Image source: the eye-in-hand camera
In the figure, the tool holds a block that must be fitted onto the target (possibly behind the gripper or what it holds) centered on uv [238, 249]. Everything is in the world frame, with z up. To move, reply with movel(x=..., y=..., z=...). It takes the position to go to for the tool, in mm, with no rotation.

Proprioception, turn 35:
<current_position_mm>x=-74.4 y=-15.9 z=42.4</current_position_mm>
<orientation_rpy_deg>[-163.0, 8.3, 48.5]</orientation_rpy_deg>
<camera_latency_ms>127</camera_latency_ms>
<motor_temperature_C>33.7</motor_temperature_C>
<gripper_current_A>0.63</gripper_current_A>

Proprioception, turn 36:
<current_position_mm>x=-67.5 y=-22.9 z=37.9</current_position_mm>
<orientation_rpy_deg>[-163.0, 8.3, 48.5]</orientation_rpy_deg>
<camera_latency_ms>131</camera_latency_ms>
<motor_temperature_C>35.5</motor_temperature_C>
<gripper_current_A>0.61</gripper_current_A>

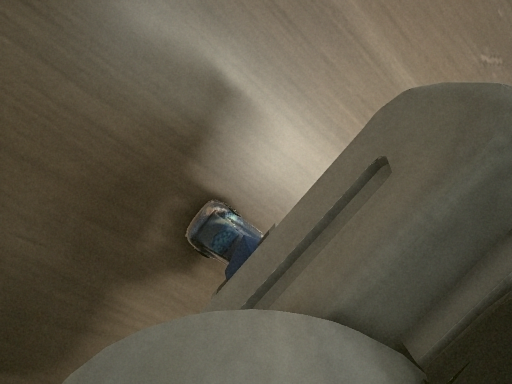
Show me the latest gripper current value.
0.61 A

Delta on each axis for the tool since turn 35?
x=6.9 y=-7.0 z=-4.5

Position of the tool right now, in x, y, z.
x=-67.5 y=-22.9 z=37.9

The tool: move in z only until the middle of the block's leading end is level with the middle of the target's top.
movel(x=-67.5, y=-22.9, z=25.8)
